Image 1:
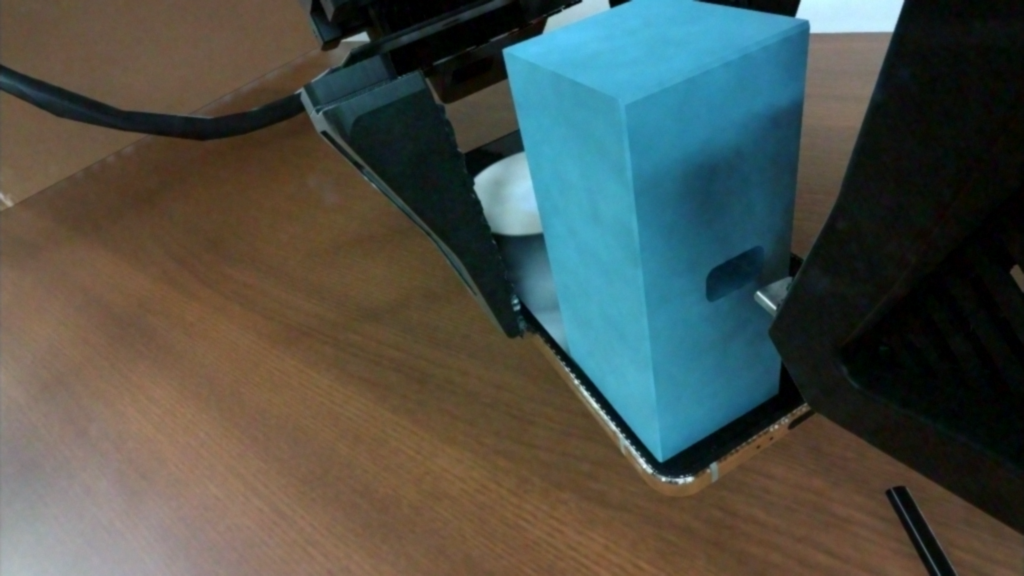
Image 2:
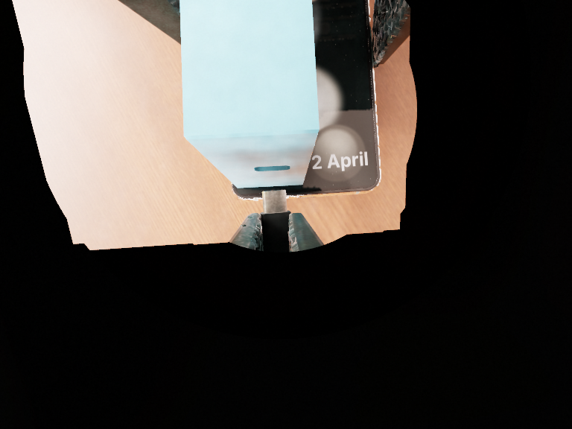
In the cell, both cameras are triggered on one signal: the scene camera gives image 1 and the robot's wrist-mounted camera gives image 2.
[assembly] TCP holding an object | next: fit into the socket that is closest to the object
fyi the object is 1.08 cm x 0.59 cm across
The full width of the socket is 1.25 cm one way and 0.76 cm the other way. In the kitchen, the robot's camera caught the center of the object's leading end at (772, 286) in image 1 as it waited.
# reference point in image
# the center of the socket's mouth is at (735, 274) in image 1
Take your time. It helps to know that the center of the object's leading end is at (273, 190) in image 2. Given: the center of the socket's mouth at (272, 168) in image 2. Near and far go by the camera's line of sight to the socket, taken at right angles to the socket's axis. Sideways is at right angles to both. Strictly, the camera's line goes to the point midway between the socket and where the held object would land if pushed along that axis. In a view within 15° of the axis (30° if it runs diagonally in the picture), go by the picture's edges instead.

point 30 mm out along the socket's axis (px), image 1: (894, 378)
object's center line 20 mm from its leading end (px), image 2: (277, 247)
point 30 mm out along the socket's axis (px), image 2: (276, 254)
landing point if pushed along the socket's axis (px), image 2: (272, 167)
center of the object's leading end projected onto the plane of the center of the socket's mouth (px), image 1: (736, 264)
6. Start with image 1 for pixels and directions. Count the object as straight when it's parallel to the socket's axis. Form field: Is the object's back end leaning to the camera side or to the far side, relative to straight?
The back end leans 9.6° to the far side.
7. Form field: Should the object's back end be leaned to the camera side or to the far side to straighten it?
The back end should be leaned 9.6° to the camera side.
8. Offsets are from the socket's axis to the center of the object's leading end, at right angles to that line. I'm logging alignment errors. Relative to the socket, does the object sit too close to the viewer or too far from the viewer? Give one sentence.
It sits too close to the viewer.
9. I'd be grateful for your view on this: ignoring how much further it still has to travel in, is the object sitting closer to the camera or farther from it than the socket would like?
closer
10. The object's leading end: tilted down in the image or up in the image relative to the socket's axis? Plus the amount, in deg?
up, 7.4°
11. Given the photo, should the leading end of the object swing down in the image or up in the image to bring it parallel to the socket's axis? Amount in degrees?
down, 7.4°
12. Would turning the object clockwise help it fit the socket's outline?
No.
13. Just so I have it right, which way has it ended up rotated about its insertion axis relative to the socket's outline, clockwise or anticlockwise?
Clockwise
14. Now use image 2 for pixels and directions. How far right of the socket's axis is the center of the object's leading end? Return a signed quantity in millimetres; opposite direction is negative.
0
